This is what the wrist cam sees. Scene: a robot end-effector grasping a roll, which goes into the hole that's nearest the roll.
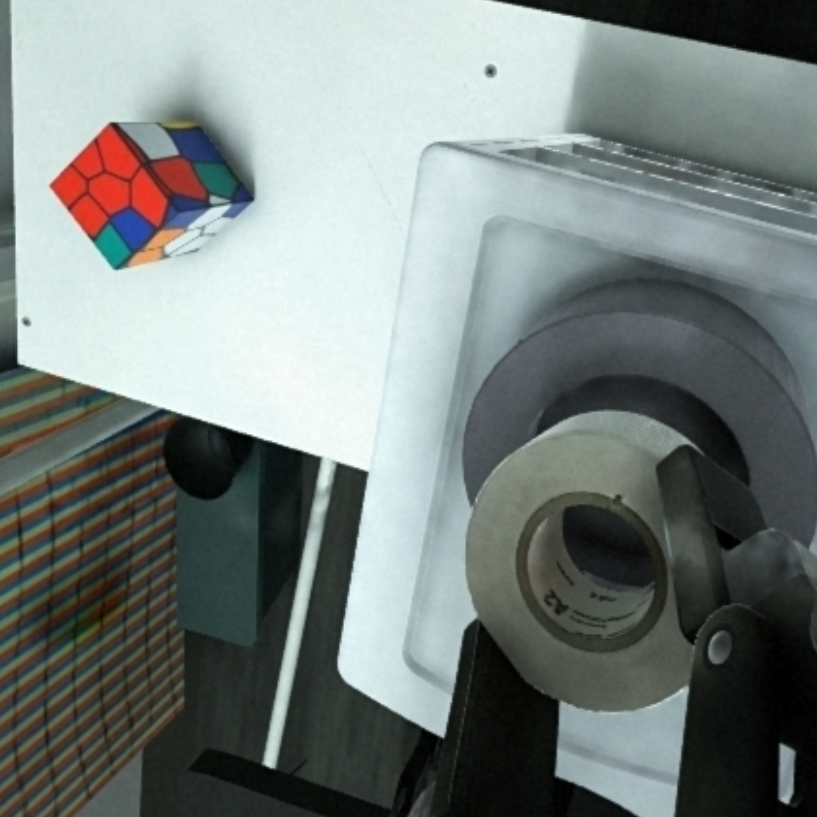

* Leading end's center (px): [616, 532]
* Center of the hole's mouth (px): [632, 484]
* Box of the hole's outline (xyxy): [520, 374, 751, 586]
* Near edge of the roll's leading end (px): [656, 419]
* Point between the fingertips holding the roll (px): [606, 548]
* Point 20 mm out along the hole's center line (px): [616, 531]
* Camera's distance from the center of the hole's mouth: 17.5 cm

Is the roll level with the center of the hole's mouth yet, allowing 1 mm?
No
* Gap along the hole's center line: 18.9 mm
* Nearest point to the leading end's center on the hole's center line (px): [617, 528]
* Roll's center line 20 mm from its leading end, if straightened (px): [597, 593]
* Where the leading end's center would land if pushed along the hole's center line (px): [631, 487]

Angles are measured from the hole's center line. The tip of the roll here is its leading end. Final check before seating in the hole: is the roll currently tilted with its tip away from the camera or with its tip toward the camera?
It is tilted with its tip 10° away from the camera.

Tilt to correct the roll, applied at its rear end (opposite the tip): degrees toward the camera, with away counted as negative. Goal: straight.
-10°

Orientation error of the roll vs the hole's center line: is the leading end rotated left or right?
Right

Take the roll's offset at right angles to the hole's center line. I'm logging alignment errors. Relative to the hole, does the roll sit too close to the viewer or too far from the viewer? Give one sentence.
It sits too far from the viewer.
